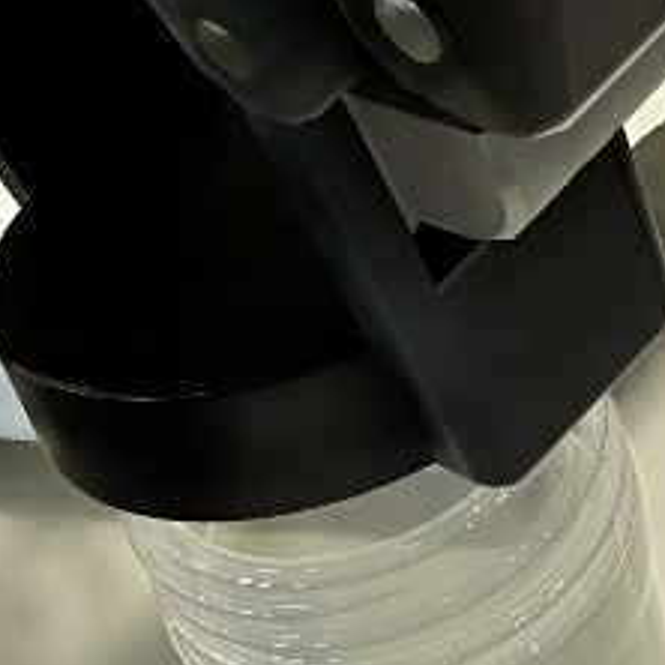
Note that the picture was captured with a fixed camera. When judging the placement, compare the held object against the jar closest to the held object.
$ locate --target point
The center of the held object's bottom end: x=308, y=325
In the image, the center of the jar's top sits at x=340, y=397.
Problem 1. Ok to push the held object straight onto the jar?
Not yet. Tilt the held object's upper end 5° toward the camera, pivoting on its lower end. Then slide it straight on.
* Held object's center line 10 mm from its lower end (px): x=273, y=226
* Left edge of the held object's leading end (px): x=38, y=429
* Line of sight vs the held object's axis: 58°
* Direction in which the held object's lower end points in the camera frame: [0.29, 0.68, 0.67]
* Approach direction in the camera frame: [0.30, 0.61, 0.73]
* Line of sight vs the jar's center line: 50°
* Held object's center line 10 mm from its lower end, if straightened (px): x=271, y=233
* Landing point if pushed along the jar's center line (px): x=337, y=397
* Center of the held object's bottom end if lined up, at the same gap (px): x=312, y=325
